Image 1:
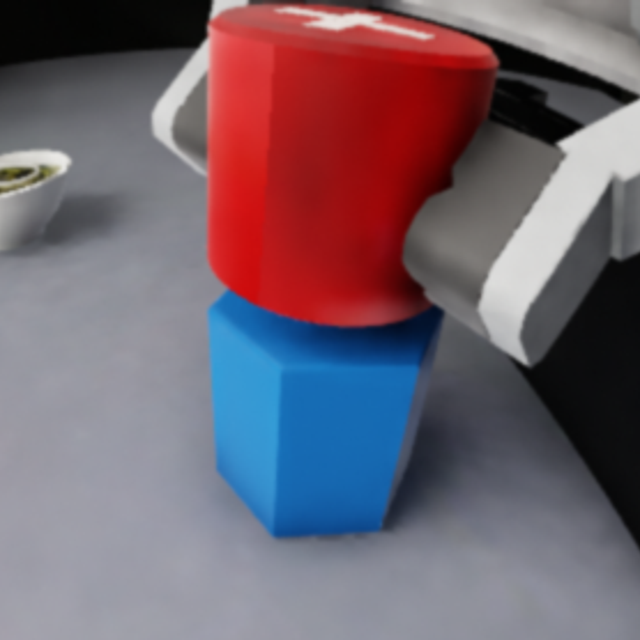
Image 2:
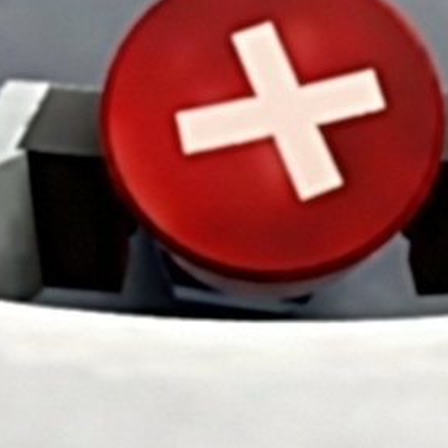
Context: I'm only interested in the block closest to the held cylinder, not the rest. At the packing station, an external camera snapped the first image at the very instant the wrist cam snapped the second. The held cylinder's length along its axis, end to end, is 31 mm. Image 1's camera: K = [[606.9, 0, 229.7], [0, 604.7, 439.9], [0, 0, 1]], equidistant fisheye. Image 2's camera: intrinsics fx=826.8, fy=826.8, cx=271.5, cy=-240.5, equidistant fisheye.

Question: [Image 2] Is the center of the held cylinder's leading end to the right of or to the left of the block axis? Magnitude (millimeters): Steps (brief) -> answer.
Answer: Leading end at (269, 177), block at (255, 188)
Gap along the axis ≈ 6.1 mm
Pushed straight on, it lands at (264, 186)
Its miss has a component of 8.7 px to the right
Scale that way ≈ 7.84 px/mm
Offset = 8.7 / 7.84 = 1.1 mm
Answer: 1.1 mm right
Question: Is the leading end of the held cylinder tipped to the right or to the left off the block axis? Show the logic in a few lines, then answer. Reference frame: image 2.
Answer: Leading end at (269, 177)
30 mm back along its center line: (273, 112)
If it were straight, that would be at (300, 112)
The difference has a component of 26.7 px to the left
At about 11.29 px/mm, that's 26.7 / 11.29 = 2.4 mm
Its top leans asin(2.4 / 30) = 5° that way, so its leading end points to the right
Answer: right
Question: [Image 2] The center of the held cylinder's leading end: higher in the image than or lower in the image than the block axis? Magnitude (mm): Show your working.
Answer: Leading end at (269, 177), block at (255, 188)
Gap along the axis ≈ 6.1 mm
Pushed straight on, it lands at (264, 186)
Its miss has a component of 1.6 px toward the top of the picture
Scale that way ≈ 7.39 px/mm
Offset = 1.6 / 7.39 = 0.2 mm
Answer: 0.2 mm higher
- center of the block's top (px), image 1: (331, 301)
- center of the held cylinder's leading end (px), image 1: (326, 259)
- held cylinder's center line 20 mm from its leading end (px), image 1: (346, 113)
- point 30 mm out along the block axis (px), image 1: (346, 78)
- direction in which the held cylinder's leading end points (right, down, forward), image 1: [-0.03, 0.67, 0.74]
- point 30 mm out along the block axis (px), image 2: (280, 131)
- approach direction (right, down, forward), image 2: [-0.09, 0.64, 0.76]
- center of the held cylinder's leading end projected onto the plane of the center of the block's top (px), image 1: (323, 299)
